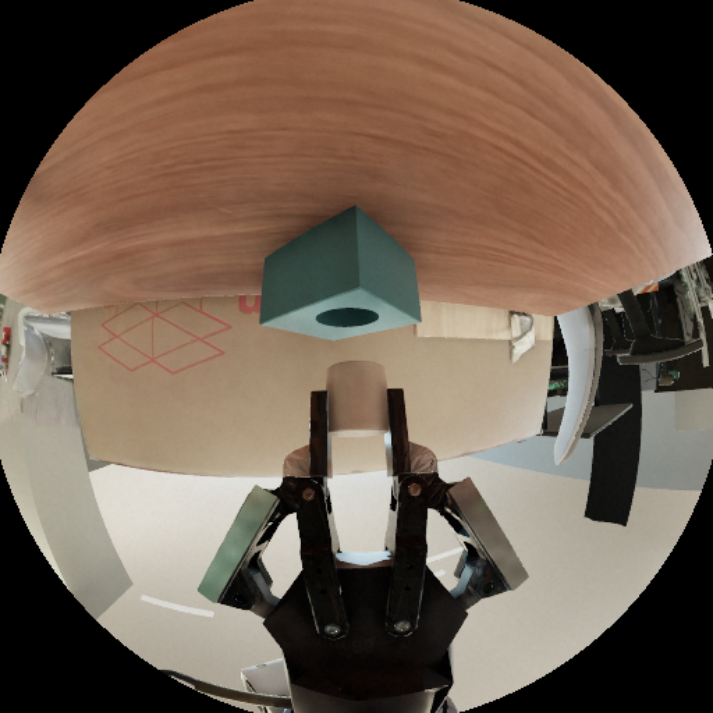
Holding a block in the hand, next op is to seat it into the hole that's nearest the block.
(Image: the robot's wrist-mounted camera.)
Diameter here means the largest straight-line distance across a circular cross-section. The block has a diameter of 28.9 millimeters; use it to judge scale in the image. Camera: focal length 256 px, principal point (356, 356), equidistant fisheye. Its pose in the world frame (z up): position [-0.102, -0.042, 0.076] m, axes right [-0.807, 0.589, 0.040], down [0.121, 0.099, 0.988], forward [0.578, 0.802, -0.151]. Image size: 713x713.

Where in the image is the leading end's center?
(356, 371)
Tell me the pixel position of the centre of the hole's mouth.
(347, 318)
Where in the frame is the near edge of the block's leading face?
(356, 359)
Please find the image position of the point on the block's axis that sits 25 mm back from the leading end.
(357, 423)
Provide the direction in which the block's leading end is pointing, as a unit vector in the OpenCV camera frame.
[-0.03, -0.92, 0.40]
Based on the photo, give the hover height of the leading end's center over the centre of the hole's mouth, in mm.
25 mm
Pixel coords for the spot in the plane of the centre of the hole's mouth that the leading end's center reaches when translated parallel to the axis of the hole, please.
(354, 320)
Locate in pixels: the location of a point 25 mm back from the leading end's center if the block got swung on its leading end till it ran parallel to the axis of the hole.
(358, 424)
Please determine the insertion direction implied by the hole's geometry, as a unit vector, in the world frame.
[0.00, 0.00, -1.00]
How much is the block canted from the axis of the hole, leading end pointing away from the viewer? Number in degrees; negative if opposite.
15
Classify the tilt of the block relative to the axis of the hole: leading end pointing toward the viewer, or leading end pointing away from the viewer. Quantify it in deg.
away, 15°
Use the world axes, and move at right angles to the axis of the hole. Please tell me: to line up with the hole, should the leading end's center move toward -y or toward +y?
-y
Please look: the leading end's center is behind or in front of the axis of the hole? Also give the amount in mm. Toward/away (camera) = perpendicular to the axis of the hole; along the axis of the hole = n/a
Unclear from this view: somewhere between 3 mm in front and 7 mm behind. A closer look or another angle would help.
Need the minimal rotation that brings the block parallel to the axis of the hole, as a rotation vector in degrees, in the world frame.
[-12, 9, 0]
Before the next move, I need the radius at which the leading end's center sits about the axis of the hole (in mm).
5 mm
